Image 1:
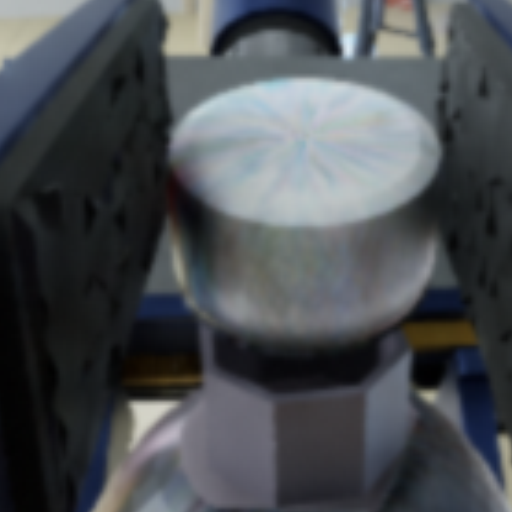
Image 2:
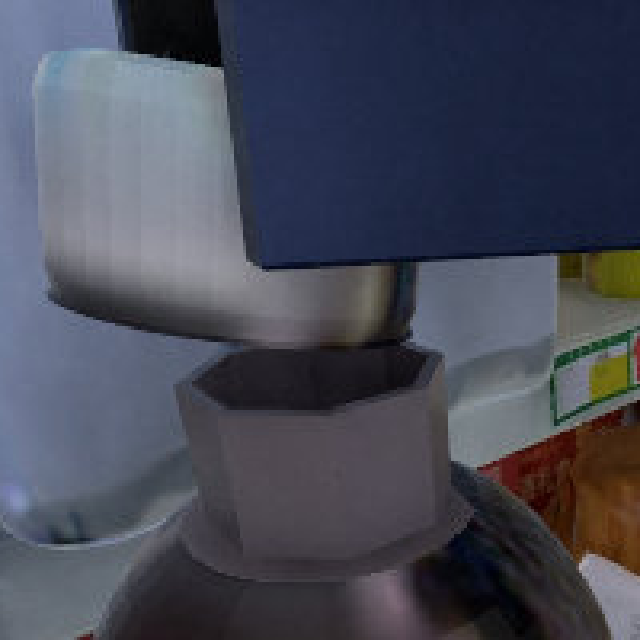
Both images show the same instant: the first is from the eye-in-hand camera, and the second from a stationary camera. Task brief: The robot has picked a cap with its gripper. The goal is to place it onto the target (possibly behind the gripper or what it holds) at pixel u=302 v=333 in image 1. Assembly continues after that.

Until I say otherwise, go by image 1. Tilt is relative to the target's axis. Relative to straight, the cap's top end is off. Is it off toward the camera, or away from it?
toward
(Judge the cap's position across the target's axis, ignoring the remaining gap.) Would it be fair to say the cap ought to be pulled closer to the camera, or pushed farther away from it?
pulled
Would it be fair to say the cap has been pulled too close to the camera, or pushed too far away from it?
pushed
